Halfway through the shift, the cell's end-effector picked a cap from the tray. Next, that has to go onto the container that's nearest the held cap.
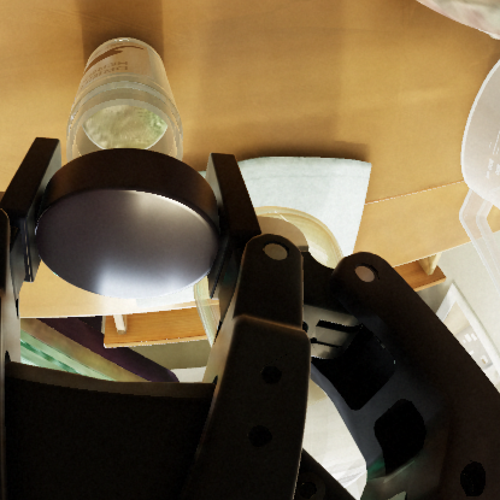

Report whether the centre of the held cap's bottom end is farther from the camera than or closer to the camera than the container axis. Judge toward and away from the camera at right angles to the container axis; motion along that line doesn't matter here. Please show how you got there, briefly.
Leading end at (129, 215), container at (124, 154)
Gap along the axis ≈ 34.2 mm
Pushed straight on, it lands at (129, 151)
Its miss has a component of 3.0 px closer to the camera
Scale that way ≈ 2.7 px/mm
Offset = 3.0 / 2.7 = 1.1 mm
=> closer

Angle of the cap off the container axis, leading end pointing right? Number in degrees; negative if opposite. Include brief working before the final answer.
Leading end at (129, 215)
10 mm back along its center line: (126, 247)
If it were straight, that would be at (129, 241)
The difference has a component of 2.8 px left
At about 4.31 px/mm, that's 2.8 / 4.31 = 0.6 mm
Its rear end leans asin(0.6 / 10) = 3° that way, so its leading end points right
=> 3

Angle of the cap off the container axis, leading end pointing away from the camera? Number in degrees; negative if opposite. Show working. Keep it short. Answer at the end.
Leading end at (129, 215)
10 mm back along its center line: (126, 247)
If it were straight, that would be at (129, 241)
The difference has a component of 6.2 px farther from the camera
At about 3.19 px/mm, that's 6.2 / 3.19 = 1.9 mm
Its rear end leans asin(1.9 / 10) = 11° that way, so its leading end points closer to the camera
=> -11
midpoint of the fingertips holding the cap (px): (133, 172)
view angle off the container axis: 29°
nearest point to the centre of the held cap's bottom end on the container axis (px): (123, 218)
